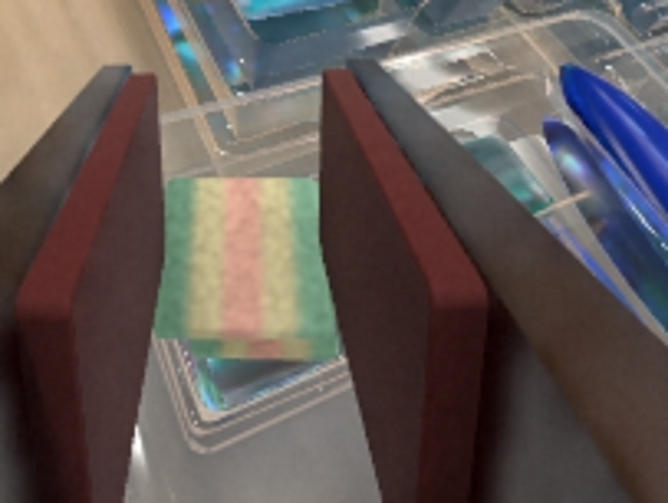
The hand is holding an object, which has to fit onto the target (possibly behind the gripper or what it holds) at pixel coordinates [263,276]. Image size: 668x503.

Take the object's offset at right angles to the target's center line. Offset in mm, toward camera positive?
4.4 mm
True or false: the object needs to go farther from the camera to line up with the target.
True
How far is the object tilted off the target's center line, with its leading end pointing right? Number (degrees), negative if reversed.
9.3
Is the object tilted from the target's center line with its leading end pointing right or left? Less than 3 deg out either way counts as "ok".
right
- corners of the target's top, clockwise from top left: (194, 206), (325, 211), (341, 357), (189, 354)
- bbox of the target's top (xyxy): [189, 206, 341, 357]
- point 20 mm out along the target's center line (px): (285, 215)
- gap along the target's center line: 14.1 mm
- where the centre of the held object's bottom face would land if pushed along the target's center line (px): (231, 296)
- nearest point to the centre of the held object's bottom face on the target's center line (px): (278, 236)
